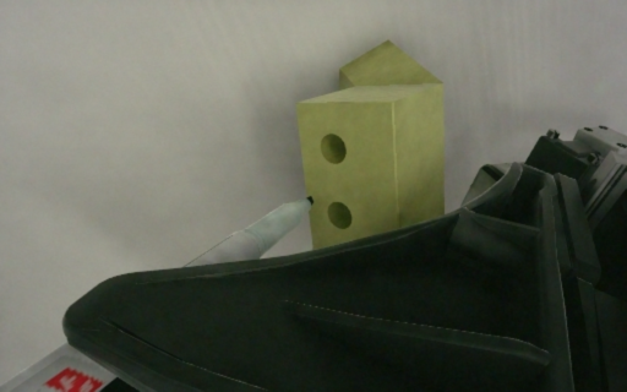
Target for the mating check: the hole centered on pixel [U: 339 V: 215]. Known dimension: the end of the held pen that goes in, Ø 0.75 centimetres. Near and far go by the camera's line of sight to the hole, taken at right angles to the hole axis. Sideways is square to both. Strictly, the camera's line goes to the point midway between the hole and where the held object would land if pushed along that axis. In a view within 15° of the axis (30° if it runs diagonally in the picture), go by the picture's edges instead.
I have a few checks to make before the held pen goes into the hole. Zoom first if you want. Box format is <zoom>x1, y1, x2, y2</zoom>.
<zoom>250, 110, 390, 250</zoom>
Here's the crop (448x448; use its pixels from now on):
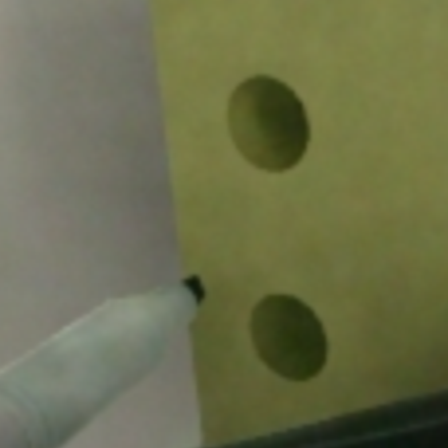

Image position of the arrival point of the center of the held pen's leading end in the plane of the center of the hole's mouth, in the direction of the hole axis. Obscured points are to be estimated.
(211, 279)

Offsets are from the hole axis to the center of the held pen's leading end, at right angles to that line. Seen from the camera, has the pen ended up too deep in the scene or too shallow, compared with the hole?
Too deep

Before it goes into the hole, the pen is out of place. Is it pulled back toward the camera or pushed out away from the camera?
Pushed out

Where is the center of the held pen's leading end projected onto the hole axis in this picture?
(276, 345)

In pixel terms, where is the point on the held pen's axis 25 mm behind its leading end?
(48, 396)

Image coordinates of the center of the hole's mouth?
(287, 337)

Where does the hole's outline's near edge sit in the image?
(319, 319)

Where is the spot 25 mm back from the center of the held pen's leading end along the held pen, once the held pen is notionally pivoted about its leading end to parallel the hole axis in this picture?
(27, 383)

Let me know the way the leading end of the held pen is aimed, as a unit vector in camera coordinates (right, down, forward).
[0.52, -0.37, 0.77]

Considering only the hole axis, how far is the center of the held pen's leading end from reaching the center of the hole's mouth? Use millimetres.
2.0 mm

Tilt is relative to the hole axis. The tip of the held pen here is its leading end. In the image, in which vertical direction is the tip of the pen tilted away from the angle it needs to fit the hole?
Up

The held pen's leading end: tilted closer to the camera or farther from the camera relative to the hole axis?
farther

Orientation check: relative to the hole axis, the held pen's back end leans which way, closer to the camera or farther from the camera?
closer
